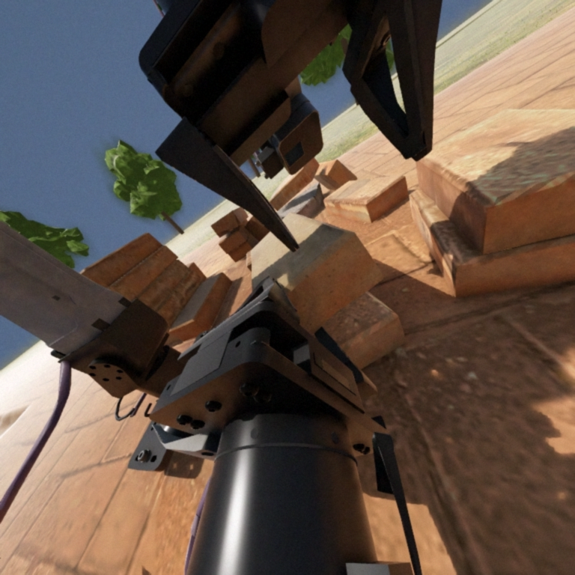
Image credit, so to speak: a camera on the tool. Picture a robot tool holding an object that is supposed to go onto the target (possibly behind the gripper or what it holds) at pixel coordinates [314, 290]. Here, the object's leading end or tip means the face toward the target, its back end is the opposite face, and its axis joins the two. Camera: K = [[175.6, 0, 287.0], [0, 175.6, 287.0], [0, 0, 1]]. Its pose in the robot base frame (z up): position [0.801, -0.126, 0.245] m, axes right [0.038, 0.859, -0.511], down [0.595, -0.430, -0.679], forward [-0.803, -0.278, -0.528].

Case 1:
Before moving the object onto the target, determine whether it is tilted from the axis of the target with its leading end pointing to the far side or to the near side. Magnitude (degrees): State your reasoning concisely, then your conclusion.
If it were straight, the object would be seen about 59° from end-on
It's seen about 63° from end-on
Its back end leans 63 - 59 = 4° to the far side, so its leading end points to the near side
So: 4 deg to the near side
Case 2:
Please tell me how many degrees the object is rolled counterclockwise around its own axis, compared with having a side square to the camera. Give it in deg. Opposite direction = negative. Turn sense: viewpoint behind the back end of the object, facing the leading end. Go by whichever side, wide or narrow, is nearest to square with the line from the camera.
-3
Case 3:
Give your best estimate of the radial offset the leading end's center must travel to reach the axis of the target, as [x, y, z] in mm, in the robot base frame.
[0.7, -0.5, 0.0]
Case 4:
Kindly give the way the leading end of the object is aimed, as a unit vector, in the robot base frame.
[0.03, 0.17, -0.98]
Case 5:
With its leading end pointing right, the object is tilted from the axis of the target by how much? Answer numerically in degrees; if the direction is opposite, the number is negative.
9
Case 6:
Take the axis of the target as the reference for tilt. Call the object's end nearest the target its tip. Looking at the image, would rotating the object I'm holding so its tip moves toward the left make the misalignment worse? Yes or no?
No
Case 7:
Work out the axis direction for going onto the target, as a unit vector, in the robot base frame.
[0.00, 0.00, -1.00]
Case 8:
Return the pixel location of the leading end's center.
(303, 272)
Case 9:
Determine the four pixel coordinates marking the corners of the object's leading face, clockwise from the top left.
(269, 270), (309, 233), (386, 277), (292, 352)
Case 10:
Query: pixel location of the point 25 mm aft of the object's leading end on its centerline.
(291, 259)
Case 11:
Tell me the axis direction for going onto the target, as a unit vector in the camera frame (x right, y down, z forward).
[0.51, 0.68, 0.53]
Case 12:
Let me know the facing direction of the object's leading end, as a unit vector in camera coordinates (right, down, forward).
[0.65, 0.61, 0.45]
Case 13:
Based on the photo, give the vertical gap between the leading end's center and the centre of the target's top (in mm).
33.4
